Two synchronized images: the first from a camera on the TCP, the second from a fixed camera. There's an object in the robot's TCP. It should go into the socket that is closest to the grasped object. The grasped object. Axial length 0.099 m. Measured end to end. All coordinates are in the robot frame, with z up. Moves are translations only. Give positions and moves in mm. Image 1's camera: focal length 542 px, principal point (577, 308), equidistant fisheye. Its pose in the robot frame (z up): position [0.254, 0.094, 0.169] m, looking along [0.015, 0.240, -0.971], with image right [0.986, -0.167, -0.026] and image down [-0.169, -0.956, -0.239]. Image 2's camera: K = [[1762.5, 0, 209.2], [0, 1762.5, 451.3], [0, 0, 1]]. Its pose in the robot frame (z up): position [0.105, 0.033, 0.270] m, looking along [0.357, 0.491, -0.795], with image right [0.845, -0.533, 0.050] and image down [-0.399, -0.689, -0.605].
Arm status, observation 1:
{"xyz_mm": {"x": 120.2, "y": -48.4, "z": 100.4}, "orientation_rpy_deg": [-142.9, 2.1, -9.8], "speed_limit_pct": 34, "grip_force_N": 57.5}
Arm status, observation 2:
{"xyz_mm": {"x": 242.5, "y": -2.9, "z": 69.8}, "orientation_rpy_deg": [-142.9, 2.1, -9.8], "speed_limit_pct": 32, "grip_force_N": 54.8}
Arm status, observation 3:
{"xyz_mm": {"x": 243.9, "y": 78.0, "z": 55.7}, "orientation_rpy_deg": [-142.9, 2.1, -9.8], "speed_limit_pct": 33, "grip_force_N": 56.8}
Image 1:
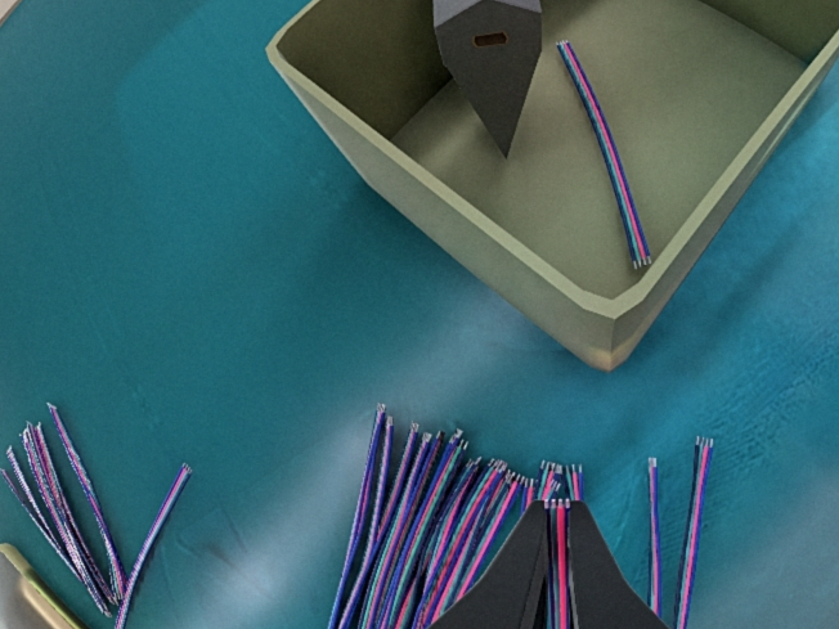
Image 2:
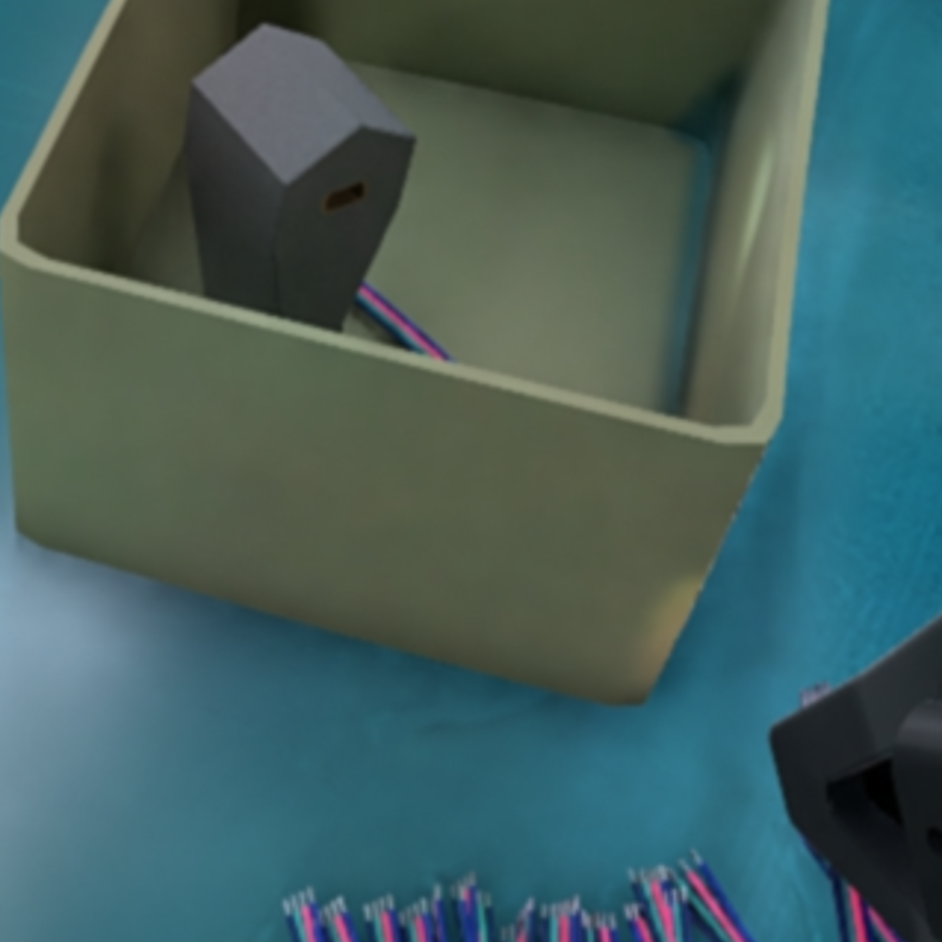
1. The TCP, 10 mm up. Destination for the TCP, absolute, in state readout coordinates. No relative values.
{"x": 243.9, "y": 78.0, "z": 65.7}
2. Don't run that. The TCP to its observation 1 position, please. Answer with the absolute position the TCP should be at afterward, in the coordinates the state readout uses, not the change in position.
{"x": 120.2, "y": -48.4, "z": 100.4}
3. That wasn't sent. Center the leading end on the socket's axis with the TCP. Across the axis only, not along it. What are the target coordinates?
{"x": 243.7, "y": 78.0, "z": 52.9}
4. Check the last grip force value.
56.8 N
